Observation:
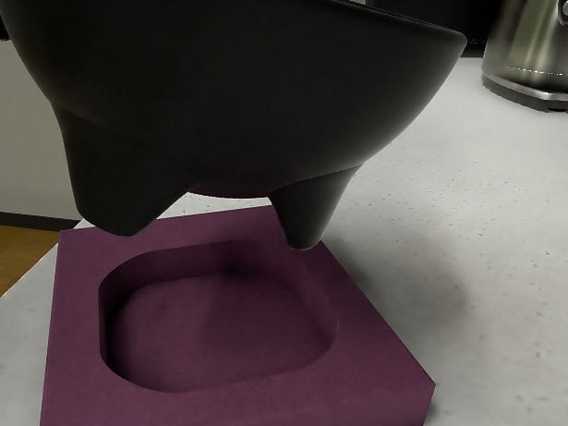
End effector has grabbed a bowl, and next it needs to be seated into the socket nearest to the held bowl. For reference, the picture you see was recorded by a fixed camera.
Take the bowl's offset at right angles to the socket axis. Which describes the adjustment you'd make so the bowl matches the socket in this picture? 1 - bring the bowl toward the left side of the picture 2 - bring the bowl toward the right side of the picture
2

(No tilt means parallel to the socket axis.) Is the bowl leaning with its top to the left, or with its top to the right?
Top to the right

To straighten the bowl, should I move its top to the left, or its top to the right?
Top to the left

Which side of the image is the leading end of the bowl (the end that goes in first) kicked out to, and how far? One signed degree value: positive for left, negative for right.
14°

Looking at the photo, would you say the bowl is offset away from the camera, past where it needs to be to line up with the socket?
Yes
